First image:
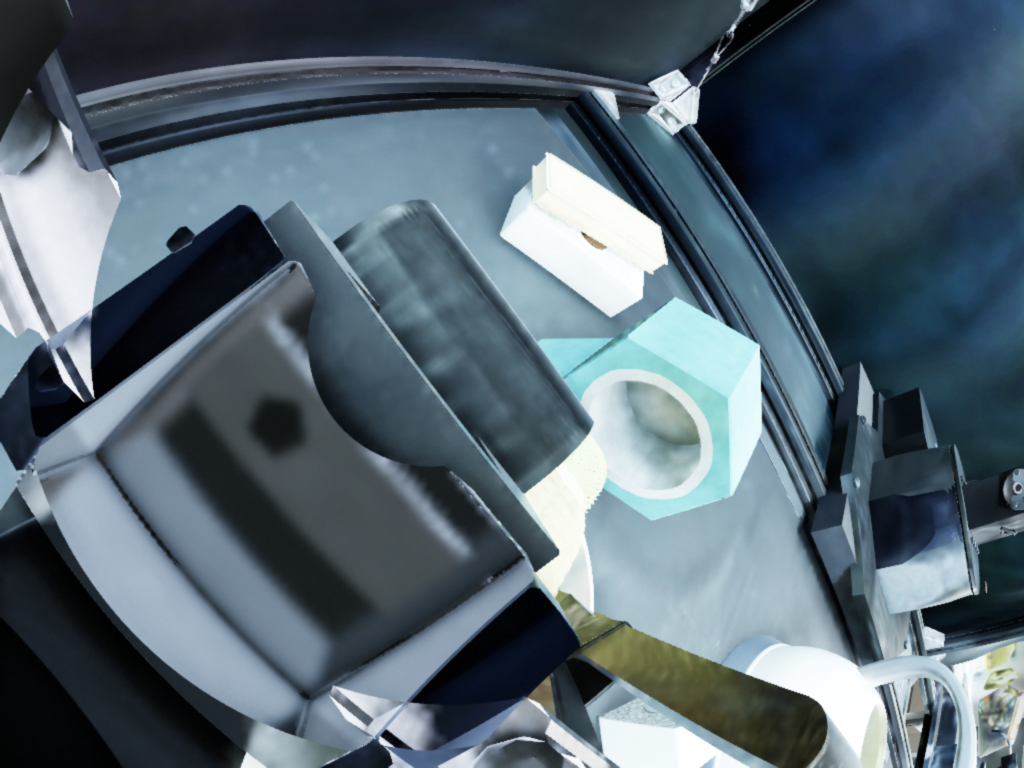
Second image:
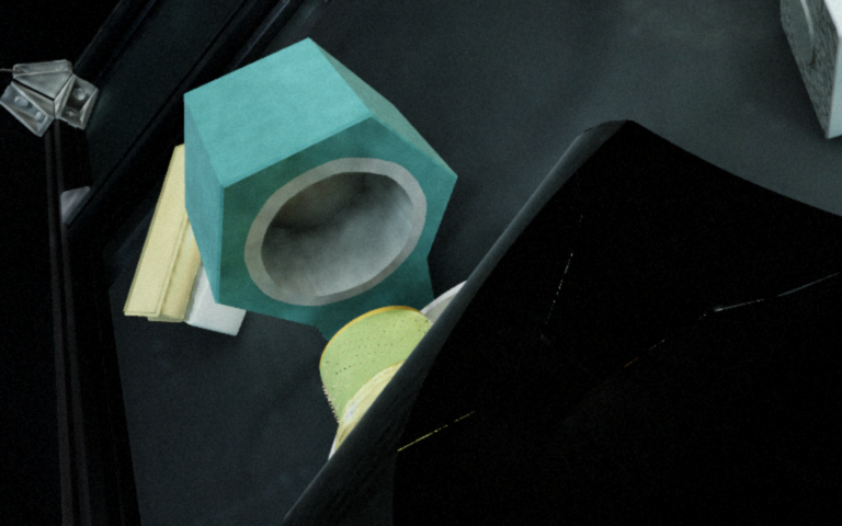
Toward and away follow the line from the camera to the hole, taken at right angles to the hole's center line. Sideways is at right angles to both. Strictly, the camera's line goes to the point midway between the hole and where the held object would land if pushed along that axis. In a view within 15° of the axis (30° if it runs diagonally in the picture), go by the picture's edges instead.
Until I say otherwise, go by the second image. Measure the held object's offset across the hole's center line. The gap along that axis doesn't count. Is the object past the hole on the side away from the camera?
Yes

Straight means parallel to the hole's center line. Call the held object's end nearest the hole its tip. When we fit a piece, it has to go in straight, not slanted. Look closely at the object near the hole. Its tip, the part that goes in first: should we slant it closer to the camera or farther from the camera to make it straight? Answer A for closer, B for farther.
A

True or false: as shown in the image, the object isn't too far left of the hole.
False
